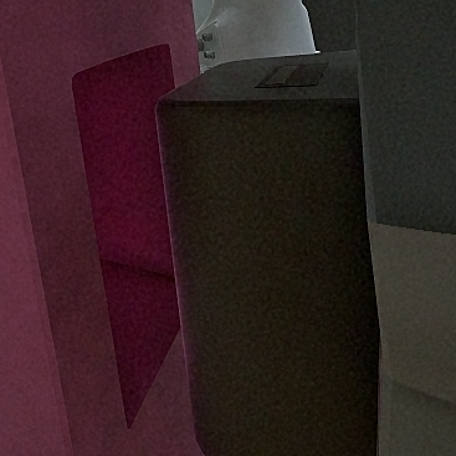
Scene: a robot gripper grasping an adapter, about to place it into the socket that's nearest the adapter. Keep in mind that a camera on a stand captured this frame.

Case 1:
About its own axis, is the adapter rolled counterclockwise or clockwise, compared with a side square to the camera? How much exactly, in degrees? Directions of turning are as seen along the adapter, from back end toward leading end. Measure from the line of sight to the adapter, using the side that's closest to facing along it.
counterclockwise, 30°
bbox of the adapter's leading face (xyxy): [143, 62, 238, 443]
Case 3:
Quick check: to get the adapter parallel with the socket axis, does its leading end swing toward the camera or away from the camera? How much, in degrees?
toward, 1°
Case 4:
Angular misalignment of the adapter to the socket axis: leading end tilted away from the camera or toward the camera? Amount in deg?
away, 1°
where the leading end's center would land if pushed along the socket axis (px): [151, 222]
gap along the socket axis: 6.9 mm
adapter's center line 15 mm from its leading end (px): [347, 260]
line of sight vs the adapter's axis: 74°
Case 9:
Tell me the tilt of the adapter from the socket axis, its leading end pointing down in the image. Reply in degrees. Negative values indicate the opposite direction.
-2
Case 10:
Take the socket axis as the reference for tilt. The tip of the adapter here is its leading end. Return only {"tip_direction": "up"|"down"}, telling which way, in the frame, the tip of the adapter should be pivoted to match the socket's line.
{"tip_direction": "down"}
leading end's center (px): [201, 231]
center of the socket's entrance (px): [151, 206]
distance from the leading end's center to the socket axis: 2.3 mm
